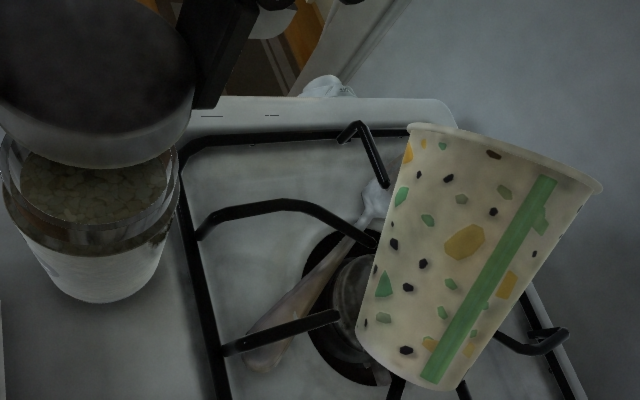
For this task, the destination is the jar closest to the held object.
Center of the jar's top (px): [97, 158]
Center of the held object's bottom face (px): [99, 92]
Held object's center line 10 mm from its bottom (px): [97, 65]
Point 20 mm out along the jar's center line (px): [92, 111]
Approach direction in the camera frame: [-0.43, 0.39, 0.81]
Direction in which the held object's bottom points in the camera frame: [-0.42, 0.40, 0.81]
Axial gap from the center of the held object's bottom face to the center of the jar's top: 3.8 mm
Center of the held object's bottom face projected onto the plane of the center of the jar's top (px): [100, 101]
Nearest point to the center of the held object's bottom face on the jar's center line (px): [96, 150]
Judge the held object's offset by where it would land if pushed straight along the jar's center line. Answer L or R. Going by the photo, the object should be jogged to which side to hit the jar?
L
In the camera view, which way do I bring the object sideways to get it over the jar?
To the left
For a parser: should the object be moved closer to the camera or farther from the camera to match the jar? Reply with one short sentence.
It should be moved closer to the camera.
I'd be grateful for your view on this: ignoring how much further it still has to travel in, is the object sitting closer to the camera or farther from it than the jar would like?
farther
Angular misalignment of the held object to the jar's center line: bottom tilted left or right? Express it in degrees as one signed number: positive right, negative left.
1
